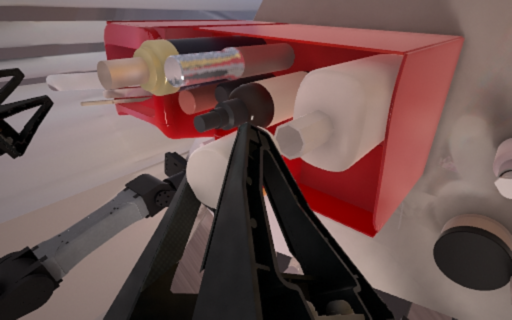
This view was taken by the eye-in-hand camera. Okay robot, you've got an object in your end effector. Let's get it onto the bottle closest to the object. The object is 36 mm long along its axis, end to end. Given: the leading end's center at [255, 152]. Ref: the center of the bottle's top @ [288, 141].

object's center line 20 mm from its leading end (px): [233, 166]
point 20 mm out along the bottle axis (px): [266, 152]
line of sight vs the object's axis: 32°
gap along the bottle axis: 28 mm
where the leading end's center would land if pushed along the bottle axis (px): [289, 136]
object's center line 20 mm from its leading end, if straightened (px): [225, 167]
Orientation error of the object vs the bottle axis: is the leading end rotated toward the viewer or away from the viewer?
away
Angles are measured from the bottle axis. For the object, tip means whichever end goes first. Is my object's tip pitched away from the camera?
Yes.
